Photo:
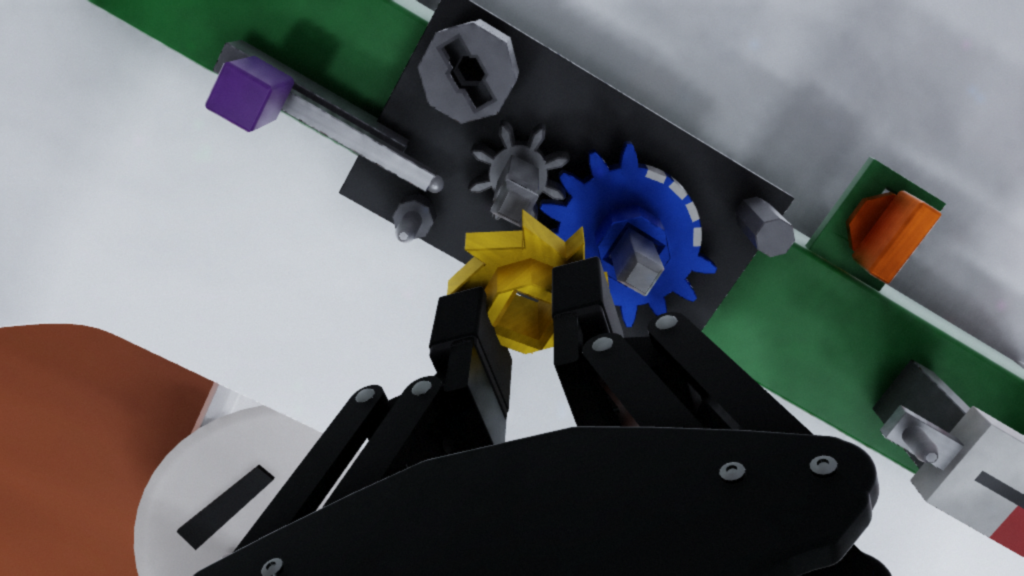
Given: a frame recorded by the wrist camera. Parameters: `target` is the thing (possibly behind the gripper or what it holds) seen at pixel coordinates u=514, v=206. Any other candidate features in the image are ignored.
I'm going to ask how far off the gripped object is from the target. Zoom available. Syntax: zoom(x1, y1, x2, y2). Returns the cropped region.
zoom(410, 130, 710, 430)
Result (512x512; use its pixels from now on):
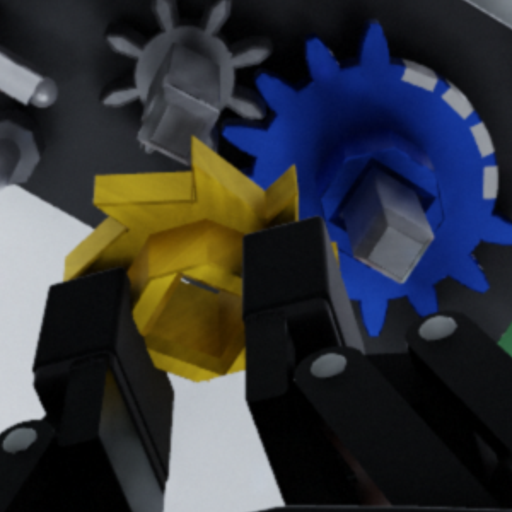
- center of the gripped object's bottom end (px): (200, 248)
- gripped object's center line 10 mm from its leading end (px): (201, 302)
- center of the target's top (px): (177, 131)
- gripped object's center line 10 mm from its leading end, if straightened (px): (198, 275)

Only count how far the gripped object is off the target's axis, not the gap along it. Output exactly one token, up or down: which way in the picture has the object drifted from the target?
down

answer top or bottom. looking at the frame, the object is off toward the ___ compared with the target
bottom

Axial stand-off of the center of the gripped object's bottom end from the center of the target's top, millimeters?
Unclear when looking along the axis: probably 3 to 24 mm. A side view would help.
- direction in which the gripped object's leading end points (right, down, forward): [0.00, -0.61, 0.79]
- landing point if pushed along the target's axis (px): (203, 202)

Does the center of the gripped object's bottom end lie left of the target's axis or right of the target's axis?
right

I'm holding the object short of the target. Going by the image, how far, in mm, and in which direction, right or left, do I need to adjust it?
3.3 mm, left
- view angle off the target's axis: 13.4°

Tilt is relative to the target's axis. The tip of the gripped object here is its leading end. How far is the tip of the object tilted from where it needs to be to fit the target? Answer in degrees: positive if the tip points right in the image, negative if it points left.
-1.8°

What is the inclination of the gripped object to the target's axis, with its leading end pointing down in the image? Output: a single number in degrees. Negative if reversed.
-19.4
